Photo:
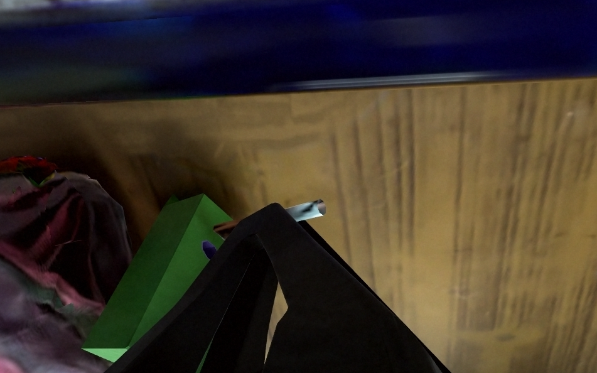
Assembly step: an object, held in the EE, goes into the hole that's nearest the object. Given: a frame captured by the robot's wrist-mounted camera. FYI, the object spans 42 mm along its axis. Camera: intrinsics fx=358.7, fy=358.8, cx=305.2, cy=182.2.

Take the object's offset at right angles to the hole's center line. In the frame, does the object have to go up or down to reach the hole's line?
It has to go down in the frame.
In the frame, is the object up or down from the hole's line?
It's up from the line in the frame.
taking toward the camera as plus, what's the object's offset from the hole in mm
-2.5 mm
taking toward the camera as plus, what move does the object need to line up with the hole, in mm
+2.5 mm
